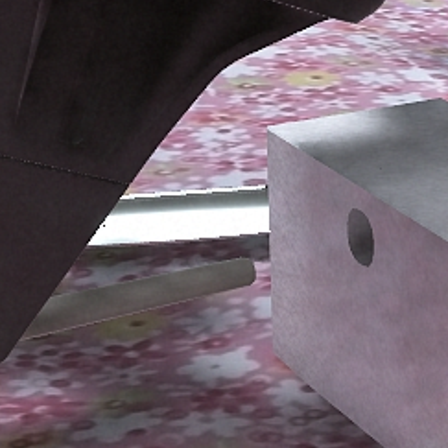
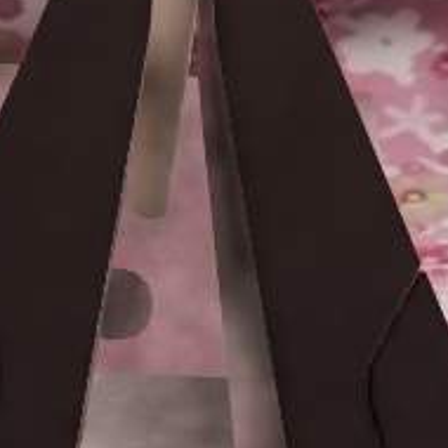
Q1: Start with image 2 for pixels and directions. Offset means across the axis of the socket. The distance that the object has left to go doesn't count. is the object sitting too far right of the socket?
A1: yes

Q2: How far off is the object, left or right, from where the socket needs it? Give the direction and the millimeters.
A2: 1.8 mm right

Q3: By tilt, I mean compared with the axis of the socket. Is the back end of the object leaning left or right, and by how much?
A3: Left, 3°

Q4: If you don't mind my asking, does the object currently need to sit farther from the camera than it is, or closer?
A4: closer

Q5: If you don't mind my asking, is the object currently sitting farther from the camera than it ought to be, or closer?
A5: farther

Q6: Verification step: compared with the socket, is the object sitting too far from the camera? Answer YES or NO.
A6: YES
